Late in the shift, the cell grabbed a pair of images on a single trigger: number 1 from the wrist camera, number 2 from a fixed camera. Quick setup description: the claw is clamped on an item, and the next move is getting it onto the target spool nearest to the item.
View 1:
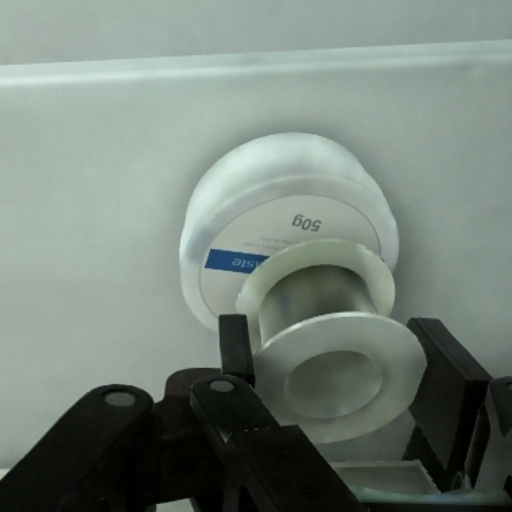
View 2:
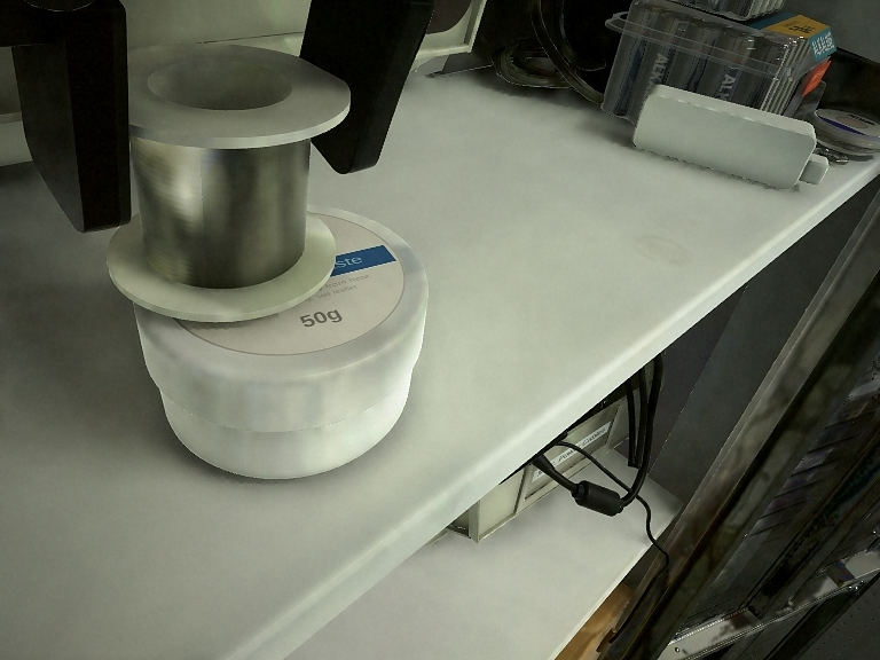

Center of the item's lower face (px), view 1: (313, 305)
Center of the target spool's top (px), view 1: (287, 272)
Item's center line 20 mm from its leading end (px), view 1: (324, 353)
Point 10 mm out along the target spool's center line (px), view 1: (292, 294)
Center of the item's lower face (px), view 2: (227, 251)
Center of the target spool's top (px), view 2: (289, 272)
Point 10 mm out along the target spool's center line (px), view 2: (289, 228)
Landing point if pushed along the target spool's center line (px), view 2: (227, 260)
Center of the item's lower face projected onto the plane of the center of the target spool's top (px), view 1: (312, 300)
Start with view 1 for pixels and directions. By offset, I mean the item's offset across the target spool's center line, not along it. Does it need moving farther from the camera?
No.
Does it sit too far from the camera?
Yes.
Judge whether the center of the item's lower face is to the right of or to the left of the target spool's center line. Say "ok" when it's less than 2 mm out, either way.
Right
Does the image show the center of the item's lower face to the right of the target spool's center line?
Yes
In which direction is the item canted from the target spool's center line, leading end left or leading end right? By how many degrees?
1° right
